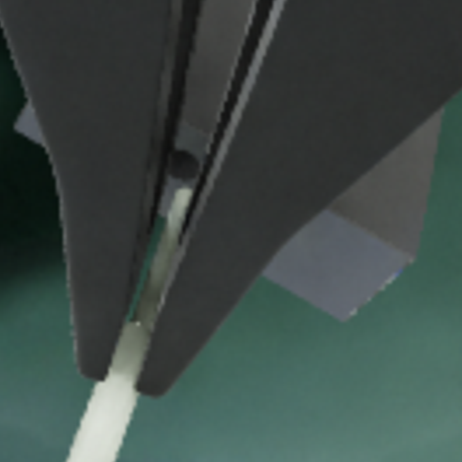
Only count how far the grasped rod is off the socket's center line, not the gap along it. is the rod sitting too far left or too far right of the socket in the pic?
too far right
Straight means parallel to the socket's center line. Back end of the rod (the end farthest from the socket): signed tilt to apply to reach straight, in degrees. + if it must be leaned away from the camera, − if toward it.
-5°
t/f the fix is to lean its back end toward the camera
true
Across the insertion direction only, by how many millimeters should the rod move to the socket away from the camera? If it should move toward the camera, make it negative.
+2 mm
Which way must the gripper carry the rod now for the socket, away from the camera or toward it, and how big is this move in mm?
Away from the camera, 2 mm.
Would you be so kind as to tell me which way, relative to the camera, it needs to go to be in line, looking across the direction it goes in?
Away from the camera
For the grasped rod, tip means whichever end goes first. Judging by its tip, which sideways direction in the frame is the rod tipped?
Left
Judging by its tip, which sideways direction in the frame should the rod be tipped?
Right
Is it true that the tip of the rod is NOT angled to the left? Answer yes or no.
no
